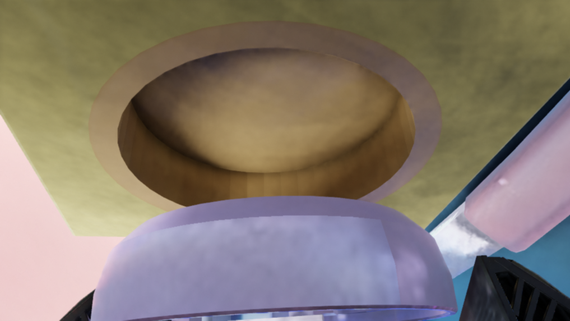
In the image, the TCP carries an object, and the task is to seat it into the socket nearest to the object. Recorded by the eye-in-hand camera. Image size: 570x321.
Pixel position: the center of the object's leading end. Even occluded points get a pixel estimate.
(273, 238)
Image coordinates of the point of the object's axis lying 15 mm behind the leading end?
(276, 317)
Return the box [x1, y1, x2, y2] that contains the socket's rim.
[117, 47, 415, 219]
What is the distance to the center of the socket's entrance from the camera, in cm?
10.1 cm
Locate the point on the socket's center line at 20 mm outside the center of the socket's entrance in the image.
(271, 238)
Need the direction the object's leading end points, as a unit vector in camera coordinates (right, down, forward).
[-0.05, -0.92, 0.39]
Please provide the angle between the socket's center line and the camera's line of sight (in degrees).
56.4°
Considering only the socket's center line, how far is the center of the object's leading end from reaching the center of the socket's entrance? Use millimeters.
20.3 mm
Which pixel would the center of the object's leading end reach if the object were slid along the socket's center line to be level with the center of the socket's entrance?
(270, 154)
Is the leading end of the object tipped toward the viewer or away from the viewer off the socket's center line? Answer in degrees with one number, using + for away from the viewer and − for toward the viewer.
-10.0
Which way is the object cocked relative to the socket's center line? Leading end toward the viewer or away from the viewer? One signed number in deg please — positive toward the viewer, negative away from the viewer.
10.0
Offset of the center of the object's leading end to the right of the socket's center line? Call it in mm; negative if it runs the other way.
0.4
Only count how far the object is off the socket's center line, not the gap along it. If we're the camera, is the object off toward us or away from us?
toward us
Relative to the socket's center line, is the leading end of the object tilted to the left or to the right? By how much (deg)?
left, 0.2°
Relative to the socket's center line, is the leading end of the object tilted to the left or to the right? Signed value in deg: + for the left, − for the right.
0.2
